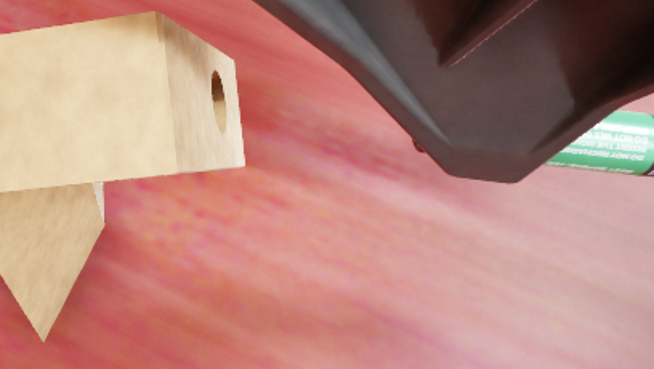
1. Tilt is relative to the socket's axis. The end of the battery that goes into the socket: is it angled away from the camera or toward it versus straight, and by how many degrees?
Toward the camera, 16°

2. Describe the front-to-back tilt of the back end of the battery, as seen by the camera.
Leaning away from the camera

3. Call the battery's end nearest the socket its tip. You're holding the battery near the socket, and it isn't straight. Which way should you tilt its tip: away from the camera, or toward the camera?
away

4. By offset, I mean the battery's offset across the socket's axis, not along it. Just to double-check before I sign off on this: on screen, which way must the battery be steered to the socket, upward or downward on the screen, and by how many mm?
Upward, 6.6 mm

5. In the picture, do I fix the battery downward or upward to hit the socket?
Fix it upward in the picture.

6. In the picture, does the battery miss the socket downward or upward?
It misses downward in the picture.

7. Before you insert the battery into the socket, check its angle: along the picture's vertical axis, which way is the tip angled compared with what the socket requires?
Up
